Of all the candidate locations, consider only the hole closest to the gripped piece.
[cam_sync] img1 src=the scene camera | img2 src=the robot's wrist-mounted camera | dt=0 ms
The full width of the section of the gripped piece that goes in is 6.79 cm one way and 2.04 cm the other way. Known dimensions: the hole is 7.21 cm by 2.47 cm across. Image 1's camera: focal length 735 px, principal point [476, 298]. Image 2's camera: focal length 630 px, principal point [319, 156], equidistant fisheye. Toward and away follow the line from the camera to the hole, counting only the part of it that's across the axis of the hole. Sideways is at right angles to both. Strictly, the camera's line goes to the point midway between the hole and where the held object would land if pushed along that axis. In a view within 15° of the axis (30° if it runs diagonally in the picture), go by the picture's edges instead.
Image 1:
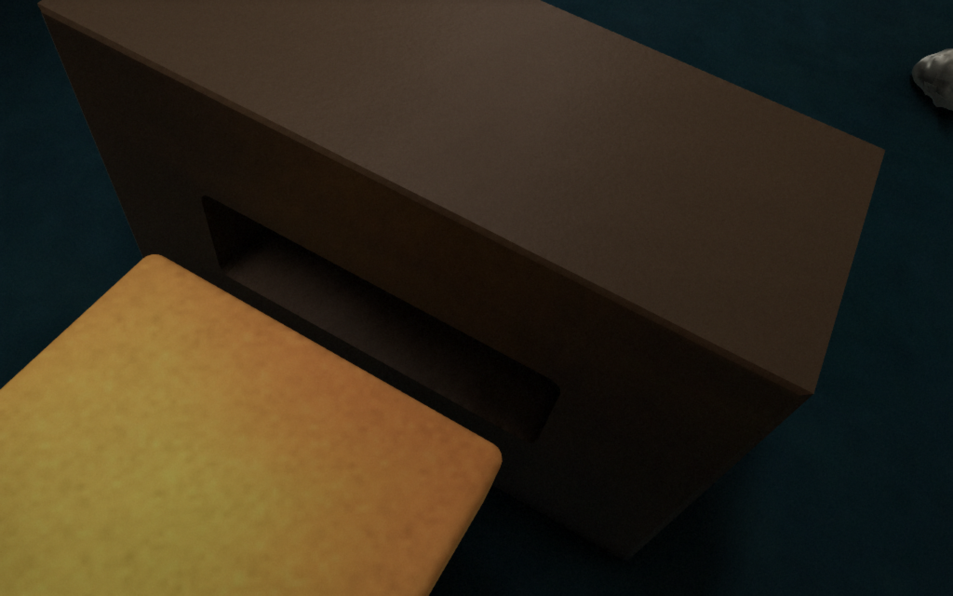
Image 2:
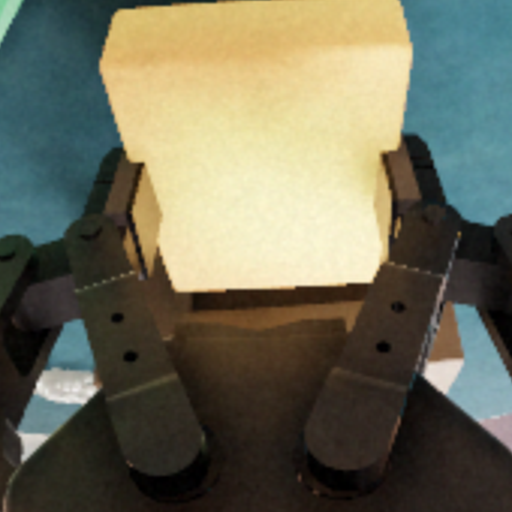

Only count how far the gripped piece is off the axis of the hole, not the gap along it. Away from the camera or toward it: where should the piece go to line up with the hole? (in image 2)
Away from it

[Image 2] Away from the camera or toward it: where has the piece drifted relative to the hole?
Toward it

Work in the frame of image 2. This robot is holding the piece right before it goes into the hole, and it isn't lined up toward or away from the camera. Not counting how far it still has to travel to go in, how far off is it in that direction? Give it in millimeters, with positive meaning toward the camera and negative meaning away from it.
+2.4 mm
